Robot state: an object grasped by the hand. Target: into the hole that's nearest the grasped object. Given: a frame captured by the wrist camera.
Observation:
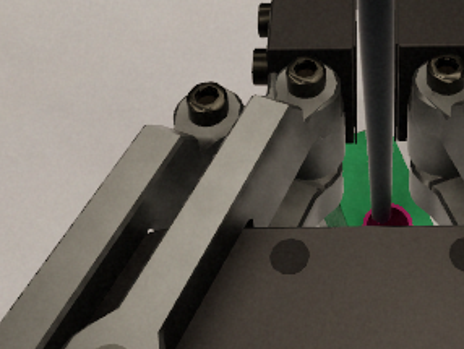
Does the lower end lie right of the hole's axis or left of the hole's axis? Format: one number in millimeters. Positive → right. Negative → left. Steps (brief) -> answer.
Lower end at (381, 215), hole at (387, 226)
Gap along the axis ≈ 1.1 mm
Pushed straight in, it lands at (381, 217)
Its miss has a component of 6.3 px left
Scale that way ≈ 3.68 px/mm
Offset = 6.3 / 3.68 = 1.7 mm
=> -1.7
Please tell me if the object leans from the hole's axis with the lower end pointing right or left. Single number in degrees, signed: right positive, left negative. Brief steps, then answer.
Lower end at (381, 215)
50 mm back along its center line: (379, 117)
If it were straight, that would be at (382, 101)
The difference has a component of 2.5 px left
At about 4.15 px/mm, that's 2.5 / 4.15 = 0.6 mm
Its tail end leans asin(0.6 / 50) = 1° that way, so its lower end points right
=> 1
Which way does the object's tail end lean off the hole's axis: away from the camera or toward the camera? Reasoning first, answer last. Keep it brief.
If it were straight, the object would be seen about 31° from end-on
It's seen about 26° from end-on
Its tail end leans 31 - 26 = 5° toward the camera, so its lower end points away from the camera
=> Toward
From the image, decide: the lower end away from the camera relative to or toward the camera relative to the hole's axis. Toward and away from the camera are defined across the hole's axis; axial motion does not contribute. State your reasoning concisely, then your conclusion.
Lower end at (381, 215), hole at (387, 226)
Gap along the axis ≈ 1.1 mm
Pushed straight in, it lands at (381, 217)
Its miss has a component of 8.2 px away from the camera
Scale that way ≈ 3.43 px/mm
Offset = 8.2 / 3.43 = 2.4 mm
=> Away
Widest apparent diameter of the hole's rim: 42 px
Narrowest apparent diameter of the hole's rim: 39 px
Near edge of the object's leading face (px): (381, 225)
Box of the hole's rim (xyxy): [366, 206, 408, 246]
